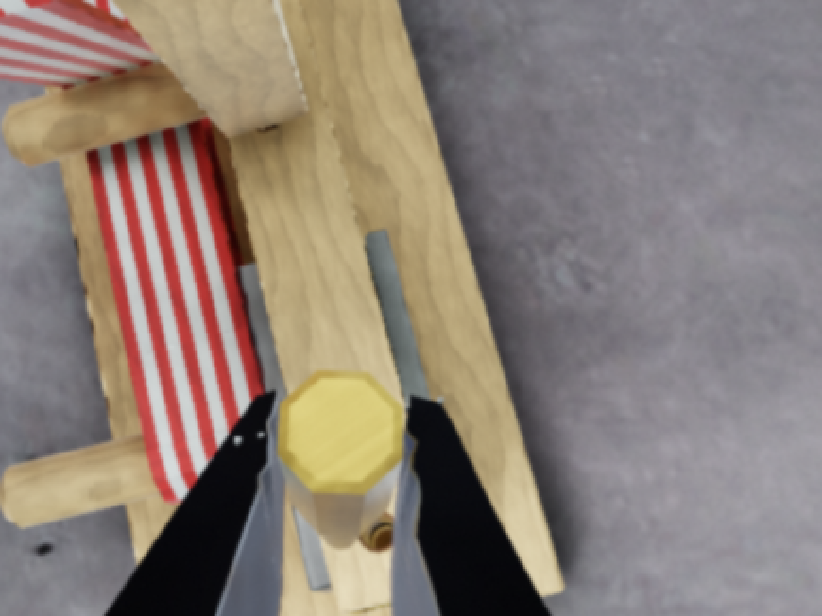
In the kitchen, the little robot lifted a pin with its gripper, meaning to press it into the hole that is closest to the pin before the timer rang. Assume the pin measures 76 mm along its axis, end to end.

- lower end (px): [340, 530]
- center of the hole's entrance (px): [377, 530]
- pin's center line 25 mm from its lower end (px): [340, 508]
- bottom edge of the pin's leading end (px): [341, 550]
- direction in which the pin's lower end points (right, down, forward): [0.02, 0.28, 0.96]

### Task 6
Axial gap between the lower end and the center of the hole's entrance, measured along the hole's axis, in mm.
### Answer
Unclear when looking along the axis: about 18 to 41 mm. A side view would settle it.
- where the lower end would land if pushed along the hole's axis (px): [359, 544]
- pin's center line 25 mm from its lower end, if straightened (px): [323, 518]

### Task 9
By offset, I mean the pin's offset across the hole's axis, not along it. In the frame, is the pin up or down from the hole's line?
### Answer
It's down from the line in the frame.

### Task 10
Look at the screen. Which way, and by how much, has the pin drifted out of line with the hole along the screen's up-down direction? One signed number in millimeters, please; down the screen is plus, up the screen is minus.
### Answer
+2.5 mm

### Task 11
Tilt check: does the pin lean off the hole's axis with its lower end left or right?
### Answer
left

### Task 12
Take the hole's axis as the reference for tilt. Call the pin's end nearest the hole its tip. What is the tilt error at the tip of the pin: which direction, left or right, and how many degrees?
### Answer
Left, 5.3°

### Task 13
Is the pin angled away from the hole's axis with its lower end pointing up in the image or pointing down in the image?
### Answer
down

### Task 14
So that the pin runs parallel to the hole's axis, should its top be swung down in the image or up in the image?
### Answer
down

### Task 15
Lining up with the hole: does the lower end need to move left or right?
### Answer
right

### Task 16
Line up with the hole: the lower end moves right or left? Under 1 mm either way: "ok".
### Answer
right
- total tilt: 6.1 degrees
